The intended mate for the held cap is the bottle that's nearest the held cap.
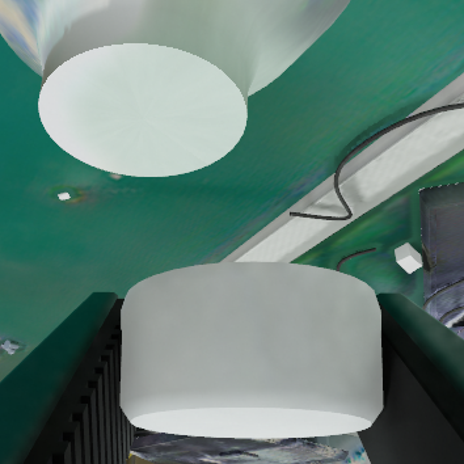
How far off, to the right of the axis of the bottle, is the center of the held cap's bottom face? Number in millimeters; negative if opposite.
15.4
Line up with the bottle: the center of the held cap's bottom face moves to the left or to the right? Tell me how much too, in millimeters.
15.4 mm left
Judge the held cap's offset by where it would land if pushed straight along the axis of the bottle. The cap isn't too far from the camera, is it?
Yes, it is.
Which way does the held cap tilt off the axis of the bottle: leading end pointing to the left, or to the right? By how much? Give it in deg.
0.4° right
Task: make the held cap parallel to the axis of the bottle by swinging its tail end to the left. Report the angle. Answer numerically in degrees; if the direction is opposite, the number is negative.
-0.4
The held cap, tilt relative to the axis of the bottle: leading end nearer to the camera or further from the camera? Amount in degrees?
6.1° nearer
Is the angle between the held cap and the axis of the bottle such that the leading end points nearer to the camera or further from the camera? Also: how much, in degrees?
6.1° nearer
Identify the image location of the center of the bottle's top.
[143, 119]
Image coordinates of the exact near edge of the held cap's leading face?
[260, 260]
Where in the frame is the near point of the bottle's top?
[136, 42]
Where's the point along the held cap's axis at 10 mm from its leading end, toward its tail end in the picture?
[249, 374]
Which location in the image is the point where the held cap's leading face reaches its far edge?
[240, 335]
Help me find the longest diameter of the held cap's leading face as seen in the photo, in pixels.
256
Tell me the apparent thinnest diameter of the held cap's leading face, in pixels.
75
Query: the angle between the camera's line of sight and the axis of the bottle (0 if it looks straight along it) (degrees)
52.3
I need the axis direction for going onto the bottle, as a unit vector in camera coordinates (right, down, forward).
[0.01, -0.92, 0.39]
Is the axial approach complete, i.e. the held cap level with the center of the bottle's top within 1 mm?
No
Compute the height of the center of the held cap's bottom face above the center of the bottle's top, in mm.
25.5
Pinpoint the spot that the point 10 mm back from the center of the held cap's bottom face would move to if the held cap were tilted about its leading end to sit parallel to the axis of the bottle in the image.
[250, 372]
